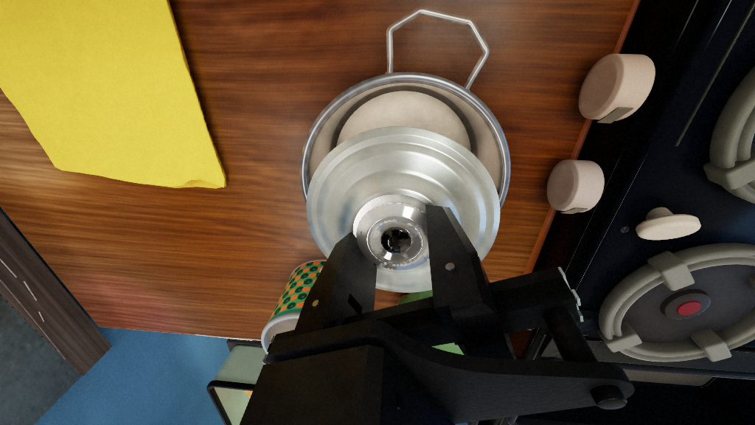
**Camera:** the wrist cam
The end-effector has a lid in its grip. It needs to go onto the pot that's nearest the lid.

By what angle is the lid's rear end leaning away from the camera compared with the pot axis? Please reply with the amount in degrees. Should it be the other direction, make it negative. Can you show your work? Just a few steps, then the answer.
Leading end at (398, 221)
10 mm back along its center line: (397, 233)
If it were straight, that would be at (398, 233)
The difference has a component of 0.1 px towards the camera
At about 1.81 px/mm, that's 0.1 / 1.81 = 0.1 mm
Its rear end leans asin(0.1 / 10) = 1° that way, so its leading end points away from the camera
Final answer: -1
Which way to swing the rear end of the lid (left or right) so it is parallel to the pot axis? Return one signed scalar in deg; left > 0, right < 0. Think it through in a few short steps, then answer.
Leading end at (398, 221)
10 mm back along its center line: (397, 233)
If it were straight, that would be at (398, 233)
The difference has a component of 1.4 px left
At about 2.2 px/mm, that's 1.4 / 2.2 = 0.6 mm
Its rear end leans asin(0.6 / 10) = 3° that way, so its leading end points right
Final answer: -3
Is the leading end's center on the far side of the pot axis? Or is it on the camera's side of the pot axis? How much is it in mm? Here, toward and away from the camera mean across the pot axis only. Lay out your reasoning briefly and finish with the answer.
Leading end at (398, 221), pot at (401, 188)
Gap along the axis ≈ 6.3 mm
Pushed straight on, it lands at (398, 215)
Its miss has a component of 26.3 px away from the camera
Scale that way ≈ 1.79 px/mm
Offset = 26.3 / 1.79 = 14.7 mm
Final answer: Far side, 14.7 mm
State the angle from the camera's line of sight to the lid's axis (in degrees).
32°
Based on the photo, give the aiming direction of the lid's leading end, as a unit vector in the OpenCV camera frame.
[0.14, -0.50, 0.85]
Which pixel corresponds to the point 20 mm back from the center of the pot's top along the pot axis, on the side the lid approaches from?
(401, 209)
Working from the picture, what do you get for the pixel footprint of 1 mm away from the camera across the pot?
1.9
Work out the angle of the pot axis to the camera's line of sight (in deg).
25°
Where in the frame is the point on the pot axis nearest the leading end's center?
(401, 194)
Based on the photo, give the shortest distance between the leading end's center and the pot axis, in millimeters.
14.8 mm
